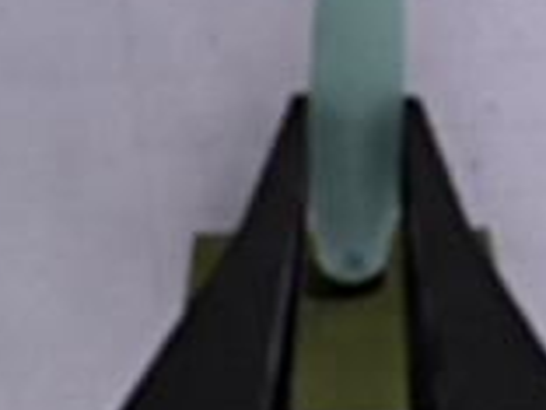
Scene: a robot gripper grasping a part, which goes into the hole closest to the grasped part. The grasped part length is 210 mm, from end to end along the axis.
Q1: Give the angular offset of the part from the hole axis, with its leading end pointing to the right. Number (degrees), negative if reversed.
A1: 0
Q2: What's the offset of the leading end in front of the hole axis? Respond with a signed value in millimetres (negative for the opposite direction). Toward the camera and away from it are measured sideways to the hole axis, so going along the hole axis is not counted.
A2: 5
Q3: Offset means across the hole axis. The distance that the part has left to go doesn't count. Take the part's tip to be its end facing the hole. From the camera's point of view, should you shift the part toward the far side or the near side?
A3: The far side
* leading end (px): (351, 276)
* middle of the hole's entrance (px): (336, 278)
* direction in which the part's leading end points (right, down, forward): [-0.01, 0.79, 0.61]
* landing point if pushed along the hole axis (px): (350, 295)
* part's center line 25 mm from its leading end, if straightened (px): (354, 198)
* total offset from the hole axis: 6 mm
